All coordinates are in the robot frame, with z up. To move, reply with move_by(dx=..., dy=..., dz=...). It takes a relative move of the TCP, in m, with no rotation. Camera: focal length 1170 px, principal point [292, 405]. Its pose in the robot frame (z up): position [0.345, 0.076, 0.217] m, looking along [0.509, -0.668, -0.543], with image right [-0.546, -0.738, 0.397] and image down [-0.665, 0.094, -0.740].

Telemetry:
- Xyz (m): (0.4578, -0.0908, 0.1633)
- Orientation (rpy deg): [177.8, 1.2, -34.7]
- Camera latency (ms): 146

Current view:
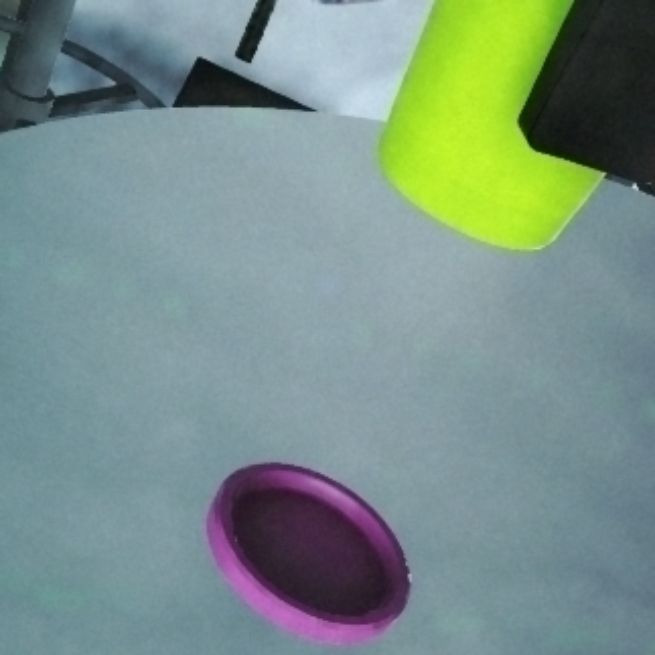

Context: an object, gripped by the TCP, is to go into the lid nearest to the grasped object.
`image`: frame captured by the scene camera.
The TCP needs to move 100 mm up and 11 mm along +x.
move_by(dx=0.0110, dy=0.0000, dz=0.1000)
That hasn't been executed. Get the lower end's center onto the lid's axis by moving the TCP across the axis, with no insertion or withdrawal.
move_by(dx=-0.0035, dy=-0.0110, dz=0.0000)
